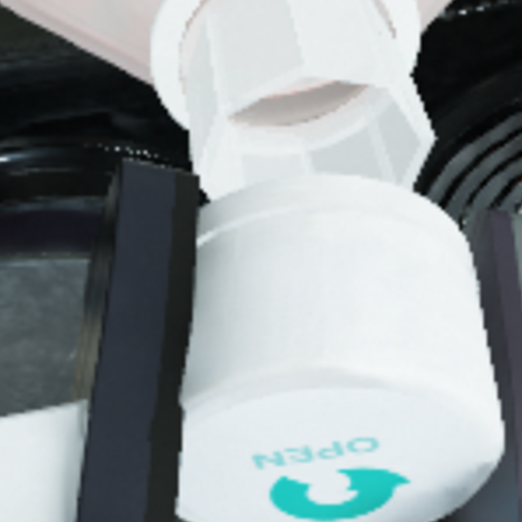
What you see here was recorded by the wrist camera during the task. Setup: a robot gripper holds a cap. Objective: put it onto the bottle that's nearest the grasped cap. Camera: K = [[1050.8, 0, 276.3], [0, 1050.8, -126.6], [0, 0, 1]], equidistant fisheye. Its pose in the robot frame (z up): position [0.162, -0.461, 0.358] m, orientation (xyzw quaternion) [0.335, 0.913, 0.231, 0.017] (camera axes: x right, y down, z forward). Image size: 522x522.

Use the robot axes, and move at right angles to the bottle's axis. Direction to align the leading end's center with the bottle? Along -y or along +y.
-y

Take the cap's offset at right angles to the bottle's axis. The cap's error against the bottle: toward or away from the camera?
Away

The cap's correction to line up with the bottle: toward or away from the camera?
Toward

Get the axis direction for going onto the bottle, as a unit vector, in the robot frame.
[0.00, 0.00, -1.00]

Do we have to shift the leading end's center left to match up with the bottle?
No

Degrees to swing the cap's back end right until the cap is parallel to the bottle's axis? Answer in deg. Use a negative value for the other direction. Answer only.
4.1

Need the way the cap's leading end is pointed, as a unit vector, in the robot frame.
[-0.06, 0.03, -1.00]

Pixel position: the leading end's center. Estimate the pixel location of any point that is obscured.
(312, 286)

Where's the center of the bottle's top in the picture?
(316, 159)

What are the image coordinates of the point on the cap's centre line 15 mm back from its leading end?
(326, 413)

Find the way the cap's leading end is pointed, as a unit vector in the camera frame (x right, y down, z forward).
[-0.05, -0.45, 0.89]

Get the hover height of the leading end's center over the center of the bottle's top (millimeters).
13

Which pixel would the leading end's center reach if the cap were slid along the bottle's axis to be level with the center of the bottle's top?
(294, 194)
